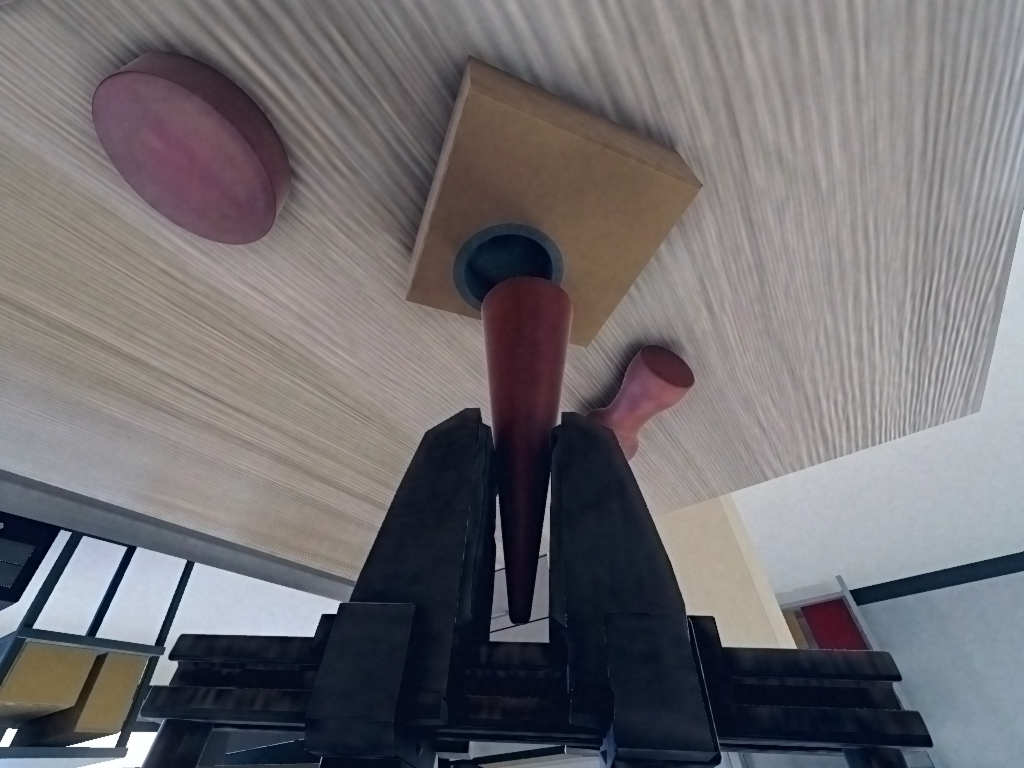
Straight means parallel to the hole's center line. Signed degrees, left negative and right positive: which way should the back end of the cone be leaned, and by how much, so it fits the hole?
+6°

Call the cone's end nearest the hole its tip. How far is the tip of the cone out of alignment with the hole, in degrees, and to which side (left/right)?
6 degrees, right

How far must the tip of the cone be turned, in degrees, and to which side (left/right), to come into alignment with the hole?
6 degrees, left

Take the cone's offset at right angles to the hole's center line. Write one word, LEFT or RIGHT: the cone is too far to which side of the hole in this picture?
RIGHT

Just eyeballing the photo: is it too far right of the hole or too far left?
It's too far right.

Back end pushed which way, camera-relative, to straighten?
Toward the camera.

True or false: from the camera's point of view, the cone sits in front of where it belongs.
False

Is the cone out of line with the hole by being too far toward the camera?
No

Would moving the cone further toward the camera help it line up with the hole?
Yes
